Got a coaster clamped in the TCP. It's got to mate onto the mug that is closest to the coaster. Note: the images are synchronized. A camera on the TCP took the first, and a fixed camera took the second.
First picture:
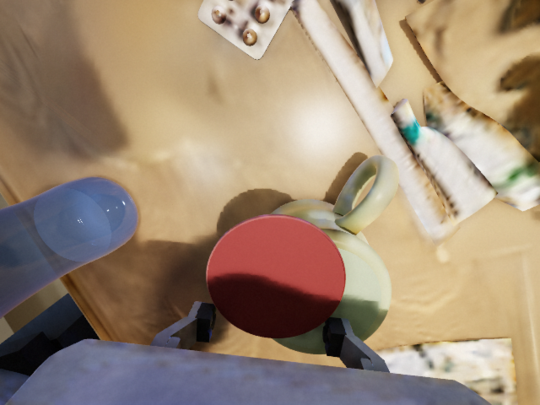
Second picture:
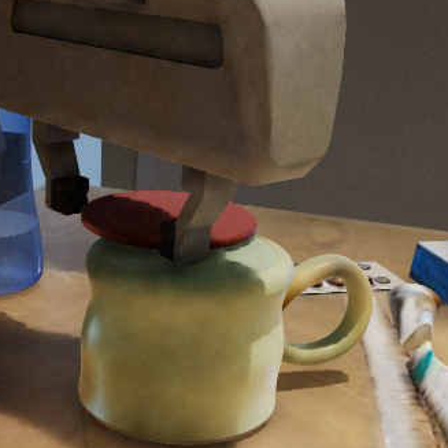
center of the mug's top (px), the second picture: [189, 249]
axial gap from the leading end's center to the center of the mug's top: 3 mm
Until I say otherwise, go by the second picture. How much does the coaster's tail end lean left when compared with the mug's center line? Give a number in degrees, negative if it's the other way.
-1
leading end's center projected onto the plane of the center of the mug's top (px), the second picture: [167, 228]
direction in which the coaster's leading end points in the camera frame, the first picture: [0.03, -0.27, 0.96]
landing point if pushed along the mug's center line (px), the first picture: [275, 275]
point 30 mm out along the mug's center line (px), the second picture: [194, 187]
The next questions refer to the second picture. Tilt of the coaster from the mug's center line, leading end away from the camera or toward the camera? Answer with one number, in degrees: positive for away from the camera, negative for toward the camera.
1
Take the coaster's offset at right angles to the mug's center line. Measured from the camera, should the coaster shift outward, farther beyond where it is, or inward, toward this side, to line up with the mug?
Inward
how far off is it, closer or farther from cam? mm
farther, 33 mm
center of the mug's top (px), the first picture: [319, 300]
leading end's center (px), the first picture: [275, 278]
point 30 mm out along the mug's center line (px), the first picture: [326, 335]
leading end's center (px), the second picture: [167, 221]
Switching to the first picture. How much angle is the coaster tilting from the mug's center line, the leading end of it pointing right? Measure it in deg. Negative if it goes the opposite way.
-1
